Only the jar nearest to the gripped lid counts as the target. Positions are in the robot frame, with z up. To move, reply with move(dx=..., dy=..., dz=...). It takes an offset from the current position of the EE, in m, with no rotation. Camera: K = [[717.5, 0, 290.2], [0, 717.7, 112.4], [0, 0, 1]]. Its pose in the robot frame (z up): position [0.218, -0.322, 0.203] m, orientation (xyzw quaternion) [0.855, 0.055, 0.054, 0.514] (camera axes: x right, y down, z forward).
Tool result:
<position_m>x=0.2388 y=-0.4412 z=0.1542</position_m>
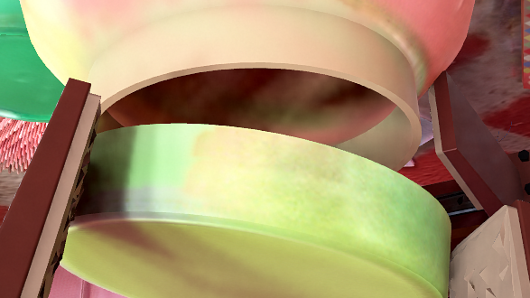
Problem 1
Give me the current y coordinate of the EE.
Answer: -0.4412
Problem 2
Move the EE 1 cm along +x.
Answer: move(dx=0.0100, dy=0.0000, dz=0.0000)
